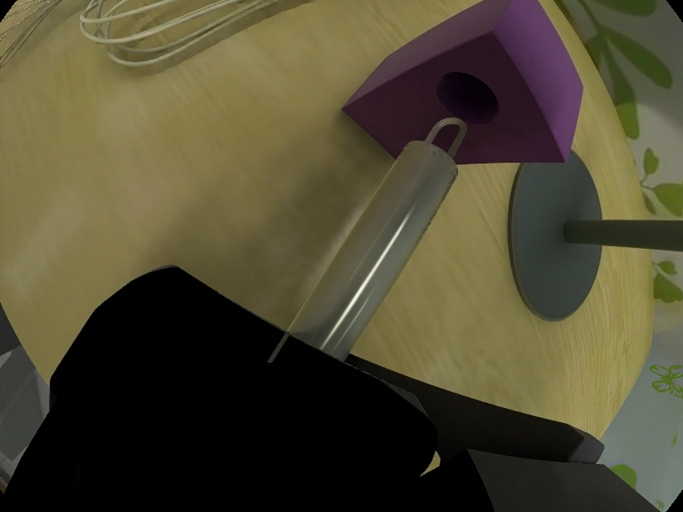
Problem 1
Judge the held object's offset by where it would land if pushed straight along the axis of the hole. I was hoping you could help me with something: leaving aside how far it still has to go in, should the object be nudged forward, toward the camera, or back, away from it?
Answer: forward
